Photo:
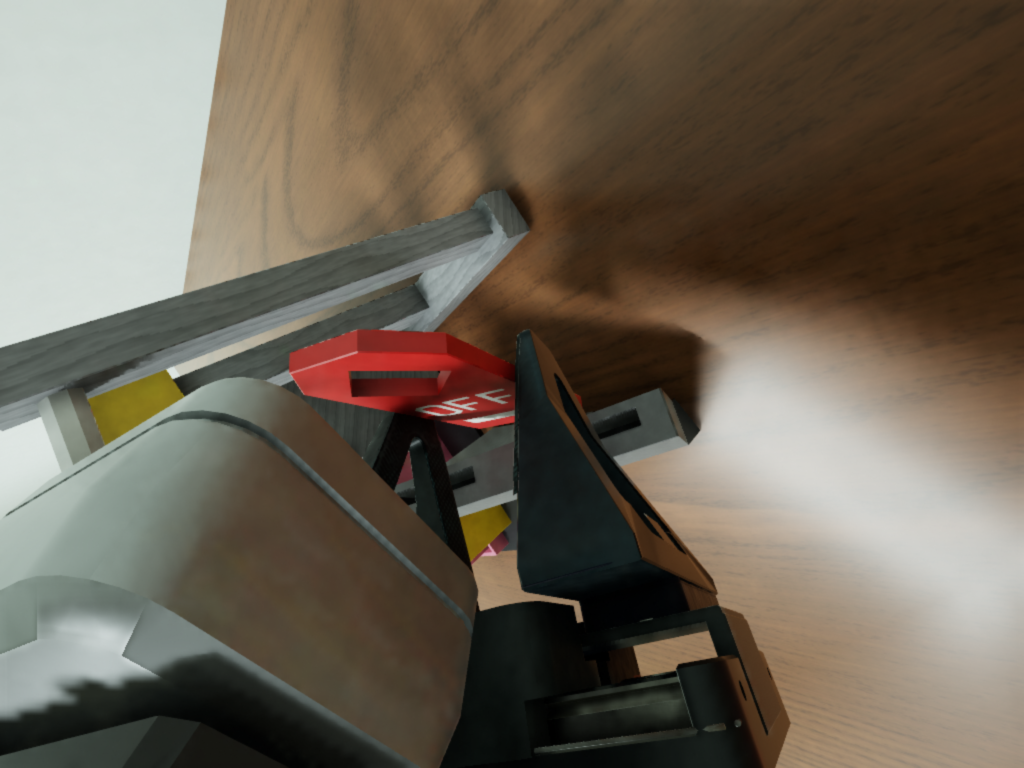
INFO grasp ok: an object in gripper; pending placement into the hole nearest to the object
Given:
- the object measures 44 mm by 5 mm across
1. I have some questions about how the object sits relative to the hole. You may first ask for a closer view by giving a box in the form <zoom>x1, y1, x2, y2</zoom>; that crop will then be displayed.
<zoom>140, 60, 710, 630</zoom>
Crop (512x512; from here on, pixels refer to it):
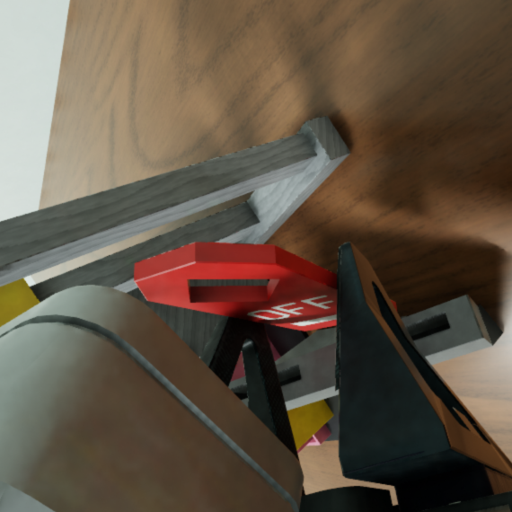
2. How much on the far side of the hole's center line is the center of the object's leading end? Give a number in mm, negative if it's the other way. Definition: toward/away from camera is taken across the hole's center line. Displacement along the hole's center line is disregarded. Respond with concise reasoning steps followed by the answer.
Leading end at (348, 317), hole at (393, 338)
Gap along the axis ≈ 2.7 mm
Pushed straight in, it lands at (350, 318)
Its miss has a component of 46.9 px further from the camera
Scale that way ≈ 2.2 px/mm
Offset = 46.9 / 2.2 = 21.3 mm
Answer: +21.3
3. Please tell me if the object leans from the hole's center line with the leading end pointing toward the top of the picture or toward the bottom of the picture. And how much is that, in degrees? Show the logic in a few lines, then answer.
Leading end at (348, 317)
50 mm back along its center line: (278, 296)
If it were straight, that would be at (280, 288)
The difference has a component of 7.9 px toward the bottom of the picture
At about 3.11 px/mm, that's 7.9 / 3.11 = 2.5 mm
Its back end leans asin(2.5 / 50) = 3° that way, so its leading end points toward the top of the picture
Answer: 3° up
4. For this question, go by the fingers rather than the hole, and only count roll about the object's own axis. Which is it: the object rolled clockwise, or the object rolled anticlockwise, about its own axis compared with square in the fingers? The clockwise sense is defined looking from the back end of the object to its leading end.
clockwise
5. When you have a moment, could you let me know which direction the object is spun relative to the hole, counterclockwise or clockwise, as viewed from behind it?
Clockwise
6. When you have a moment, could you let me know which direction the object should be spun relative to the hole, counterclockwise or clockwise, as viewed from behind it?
Counterclockwise
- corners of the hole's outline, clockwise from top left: (342, 348), (444, 311), (450, 328), (345, 364)
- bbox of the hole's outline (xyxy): [342, 311, 450, 364]
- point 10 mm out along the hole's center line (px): (384, 335)
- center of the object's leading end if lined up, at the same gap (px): (390, 337)
